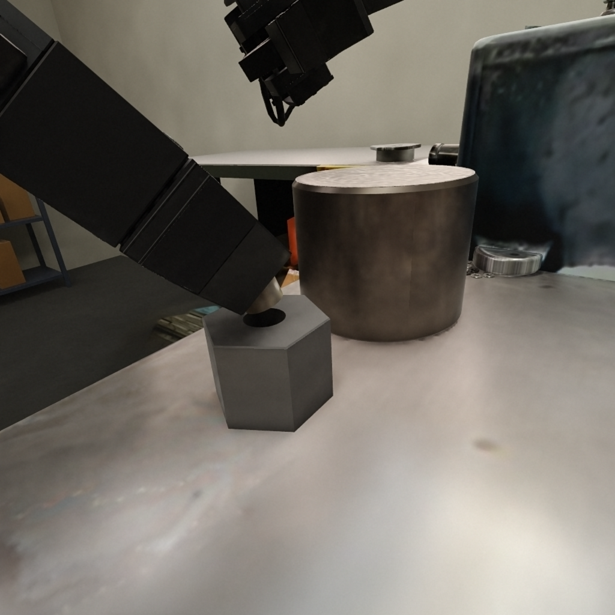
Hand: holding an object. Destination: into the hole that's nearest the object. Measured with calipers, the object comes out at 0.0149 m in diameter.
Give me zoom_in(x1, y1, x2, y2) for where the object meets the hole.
zoom_in(210, 250, 310, 350)
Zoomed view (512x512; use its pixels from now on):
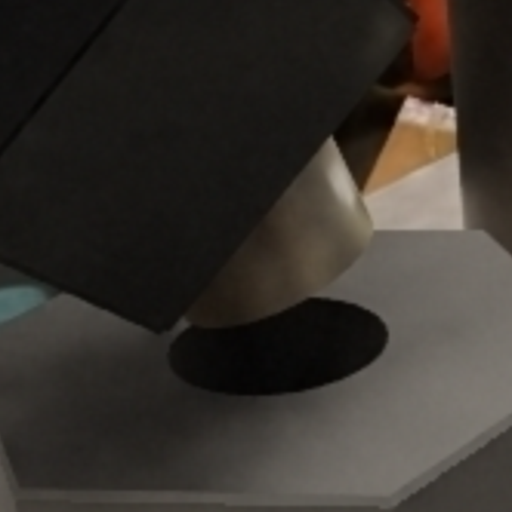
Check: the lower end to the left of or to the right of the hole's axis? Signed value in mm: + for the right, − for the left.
0.5
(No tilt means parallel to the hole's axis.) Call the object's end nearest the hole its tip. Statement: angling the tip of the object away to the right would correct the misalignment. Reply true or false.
false
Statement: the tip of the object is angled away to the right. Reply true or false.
true
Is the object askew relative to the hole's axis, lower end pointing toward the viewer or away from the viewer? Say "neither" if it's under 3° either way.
neither
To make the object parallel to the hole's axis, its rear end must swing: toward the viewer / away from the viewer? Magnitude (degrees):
away, 2°
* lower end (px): (275, 264)
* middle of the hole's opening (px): (278, 343)
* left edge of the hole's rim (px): (167, 356)
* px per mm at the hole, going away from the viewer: 6.1
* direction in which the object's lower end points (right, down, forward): [0.37, 0.81, 0.46]
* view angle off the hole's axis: 64°
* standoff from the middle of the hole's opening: 6.2 mm
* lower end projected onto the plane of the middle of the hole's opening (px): (284, 342)
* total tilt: 19°
